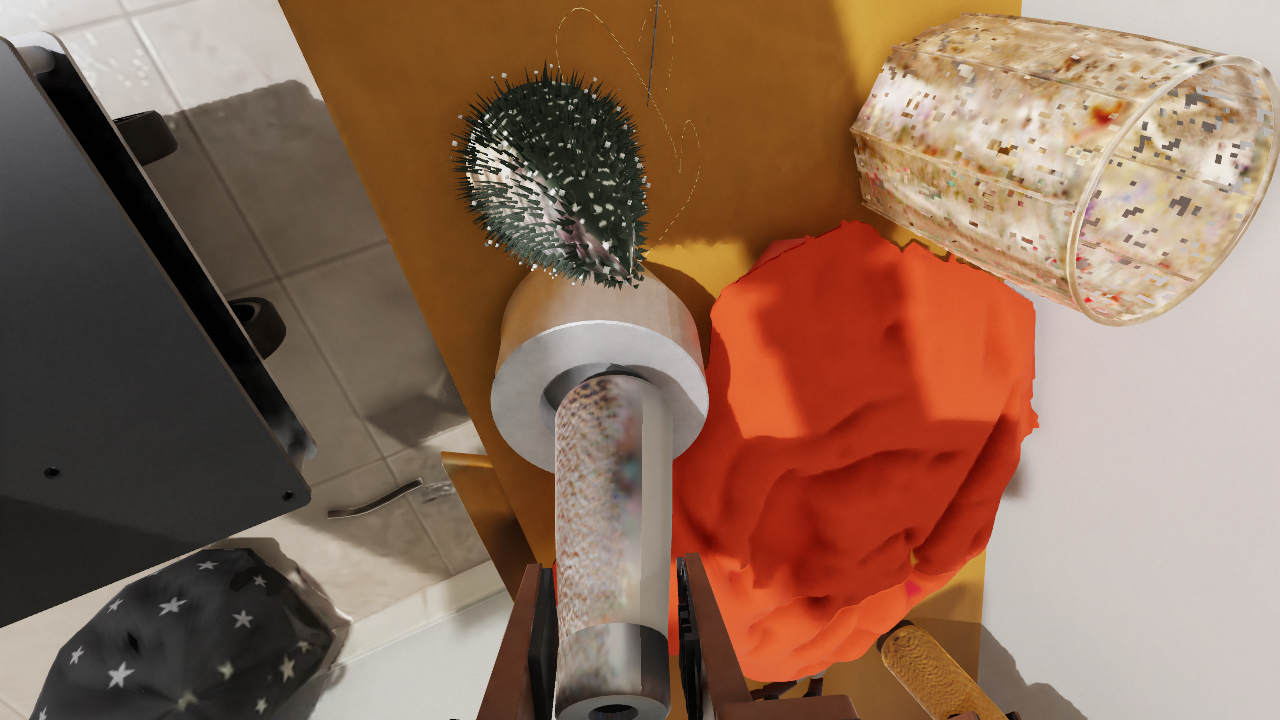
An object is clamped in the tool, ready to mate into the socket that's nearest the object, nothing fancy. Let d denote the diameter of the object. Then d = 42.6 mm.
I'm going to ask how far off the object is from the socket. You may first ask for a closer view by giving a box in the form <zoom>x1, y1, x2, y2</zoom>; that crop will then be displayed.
<zoom>350, 170, 900, 720</zoom>
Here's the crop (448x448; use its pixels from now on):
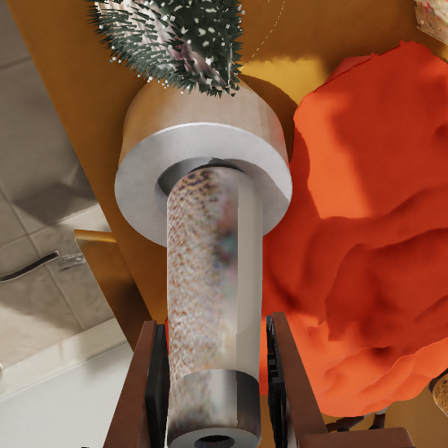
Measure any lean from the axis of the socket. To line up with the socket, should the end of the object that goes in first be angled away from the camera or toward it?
away
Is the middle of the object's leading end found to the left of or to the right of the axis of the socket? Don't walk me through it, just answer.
right
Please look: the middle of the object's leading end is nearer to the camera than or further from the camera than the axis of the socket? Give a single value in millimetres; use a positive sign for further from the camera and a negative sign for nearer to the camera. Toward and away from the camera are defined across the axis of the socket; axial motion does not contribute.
-10.1
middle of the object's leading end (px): [215, 187]
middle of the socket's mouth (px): [204, 195]
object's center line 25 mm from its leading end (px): [215, 229]
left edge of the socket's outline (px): [153, 195]
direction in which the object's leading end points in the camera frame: [-0.03, -0.68, 0.73]
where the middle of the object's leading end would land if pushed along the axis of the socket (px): [215, 179]
